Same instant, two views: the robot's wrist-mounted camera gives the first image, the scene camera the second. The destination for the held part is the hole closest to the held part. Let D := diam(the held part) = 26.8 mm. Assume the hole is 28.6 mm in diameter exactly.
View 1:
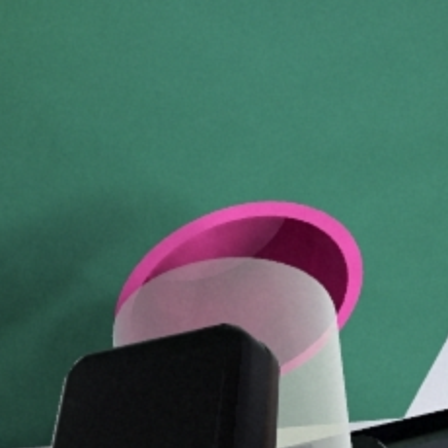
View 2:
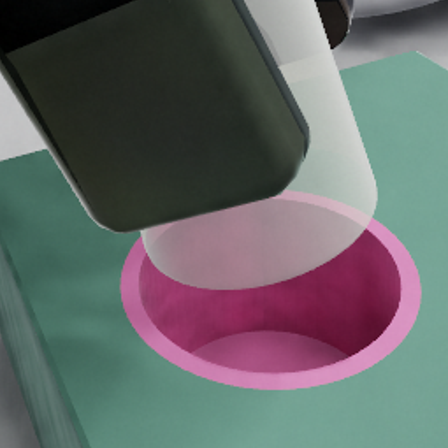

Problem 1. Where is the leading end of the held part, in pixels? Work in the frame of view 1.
[225, 329]
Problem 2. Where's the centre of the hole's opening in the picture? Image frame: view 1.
[242, 306]
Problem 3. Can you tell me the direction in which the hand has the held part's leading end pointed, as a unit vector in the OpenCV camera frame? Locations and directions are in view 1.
[-0.13, -0.83, 0.54]
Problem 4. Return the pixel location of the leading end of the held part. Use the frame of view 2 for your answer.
[258, 211]
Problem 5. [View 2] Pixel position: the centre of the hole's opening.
[267, 274]
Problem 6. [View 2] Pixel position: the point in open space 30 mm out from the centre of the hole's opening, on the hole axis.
[261, 28]
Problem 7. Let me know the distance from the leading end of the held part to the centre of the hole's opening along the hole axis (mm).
5
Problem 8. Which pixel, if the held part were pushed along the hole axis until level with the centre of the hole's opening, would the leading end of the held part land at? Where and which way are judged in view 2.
[259, 249]
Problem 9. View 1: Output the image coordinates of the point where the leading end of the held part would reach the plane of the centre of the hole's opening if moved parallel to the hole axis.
[213, 300]
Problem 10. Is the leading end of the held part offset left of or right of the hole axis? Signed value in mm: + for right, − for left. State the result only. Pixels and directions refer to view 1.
-3
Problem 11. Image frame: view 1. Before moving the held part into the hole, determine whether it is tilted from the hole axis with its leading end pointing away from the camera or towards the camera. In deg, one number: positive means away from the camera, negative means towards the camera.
-5
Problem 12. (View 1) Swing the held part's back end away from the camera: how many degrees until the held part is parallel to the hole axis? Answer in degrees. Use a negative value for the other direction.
-5
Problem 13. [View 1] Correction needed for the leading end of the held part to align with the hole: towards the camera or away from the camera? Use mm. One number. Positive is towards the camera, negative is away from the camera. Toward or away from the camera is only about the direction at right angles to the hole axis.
-3
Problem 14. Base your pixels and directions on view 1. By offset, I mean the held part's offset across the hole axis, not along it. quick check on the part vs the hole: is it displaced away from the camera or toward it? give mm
toward the camera, 3 mm
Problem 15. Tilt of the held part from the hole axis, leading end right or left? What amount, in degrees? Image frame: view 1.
12 deg right
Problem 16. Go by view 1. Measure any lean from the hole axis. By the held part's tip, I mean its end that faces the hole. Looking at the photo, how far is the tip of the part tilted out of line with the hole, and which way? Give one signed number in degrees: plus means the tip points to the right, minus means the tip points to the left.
12°
